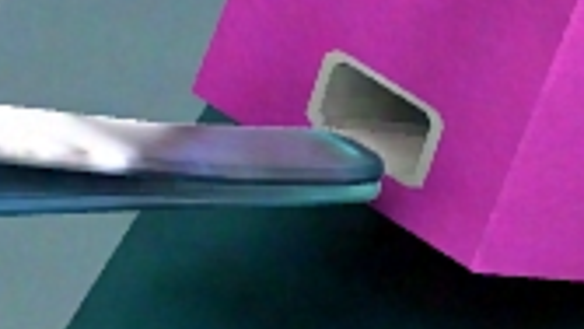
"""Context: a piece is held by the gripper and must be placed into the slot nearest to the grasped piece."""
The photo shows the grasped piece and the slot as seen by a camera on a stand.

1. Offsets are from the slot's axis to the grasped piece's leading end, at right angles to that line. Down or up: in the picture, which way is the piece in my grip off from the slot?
down
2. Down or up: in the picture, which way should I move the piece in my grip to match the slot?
up
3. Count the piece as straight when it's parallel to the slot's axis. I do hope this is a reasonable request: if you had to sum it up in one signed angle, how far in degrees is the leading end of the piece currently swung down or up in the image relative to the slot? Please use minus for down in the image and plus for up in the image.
+3°
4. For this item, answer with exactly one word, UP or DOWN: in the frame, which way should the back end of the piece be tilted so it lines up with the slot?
UP
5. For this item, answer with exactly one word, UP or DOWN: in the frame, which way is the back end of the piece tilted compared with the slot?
DOWN
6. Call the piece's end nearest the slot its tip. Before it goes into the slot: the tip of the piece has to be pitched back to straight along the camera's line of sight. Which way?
Away from the lens
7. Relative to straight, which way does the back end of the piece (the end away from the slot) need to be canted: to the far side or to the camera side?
Camera side
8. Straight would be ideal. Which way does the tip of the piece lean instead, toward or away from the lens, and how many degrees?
Toward the lens, 2°
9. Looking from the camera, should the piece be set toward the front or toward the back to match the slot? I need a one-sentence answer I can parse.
It should be set toward the back.
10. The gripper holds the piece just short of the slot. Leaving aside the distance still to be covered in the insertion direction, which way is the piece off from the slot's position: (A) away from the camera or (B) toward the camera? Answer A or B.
B
